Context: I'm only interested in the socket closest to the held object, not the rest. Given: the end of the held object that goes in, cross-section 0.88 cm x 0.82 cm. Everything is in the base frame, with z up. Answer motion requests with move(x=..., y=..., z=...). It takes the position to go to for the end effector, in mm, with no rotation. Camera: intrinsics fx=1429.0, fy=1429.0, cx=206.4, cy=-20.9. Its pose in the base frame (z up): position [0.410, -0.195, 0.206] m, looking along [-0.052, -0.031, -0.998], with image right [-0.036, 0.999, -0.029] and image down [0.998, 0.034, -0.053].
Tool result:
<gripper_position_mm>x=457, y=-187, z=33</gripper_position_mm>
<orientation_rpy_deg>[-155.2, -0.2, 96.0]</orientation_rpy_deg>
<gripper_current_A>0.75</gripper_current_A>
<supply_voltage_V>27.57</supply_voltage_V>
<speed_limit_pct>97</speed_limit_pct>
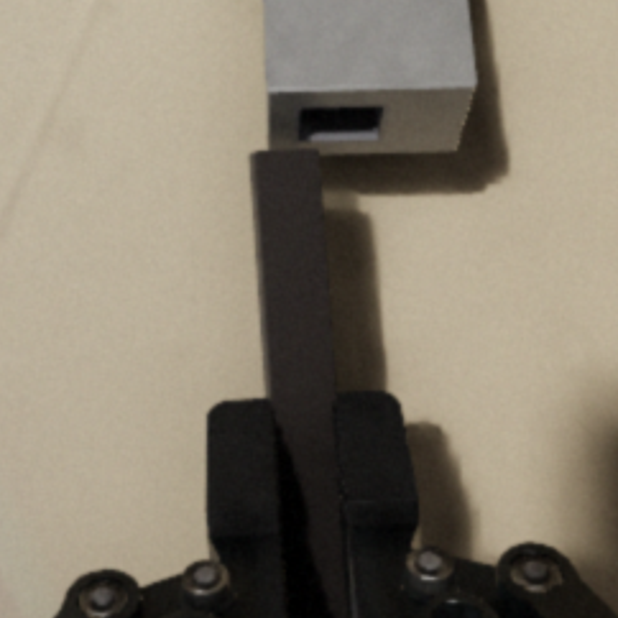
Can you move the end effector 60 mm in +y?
move(x=457, y=-127, z=33)
